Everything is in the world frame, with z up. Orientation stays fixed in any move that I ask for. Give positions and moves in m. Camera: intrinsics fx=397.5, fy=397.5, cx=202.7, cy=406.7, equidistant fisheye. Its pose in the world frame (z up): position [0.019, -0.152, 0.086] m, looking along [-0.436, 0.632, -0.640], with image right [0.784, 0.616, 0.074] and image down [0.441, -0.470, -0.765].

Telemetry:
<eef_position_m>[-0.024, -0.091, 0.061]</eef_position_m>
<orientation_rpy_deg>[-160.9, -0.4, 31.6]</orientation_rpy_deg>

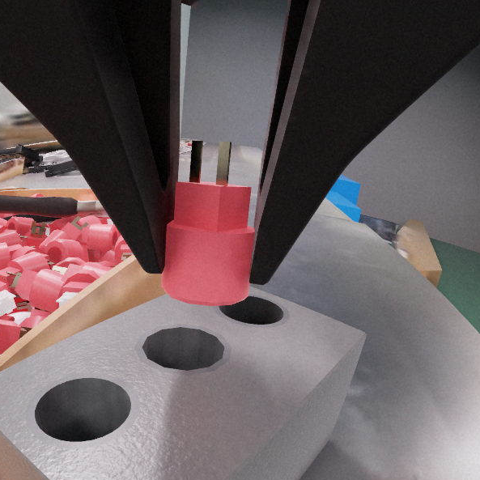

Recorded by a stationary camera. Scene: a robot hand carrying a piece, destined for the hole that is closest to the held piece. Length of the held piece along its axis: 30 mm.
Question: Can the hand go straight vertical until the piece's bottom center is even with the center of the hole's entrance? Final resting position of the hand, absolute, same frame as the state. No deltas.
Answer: [-0.024, -0.091, 0.047]
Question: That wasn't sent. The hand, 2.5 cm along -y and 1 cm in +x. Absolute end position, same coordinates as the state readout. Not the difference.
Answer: [-0.014, -0.116, 0.061]
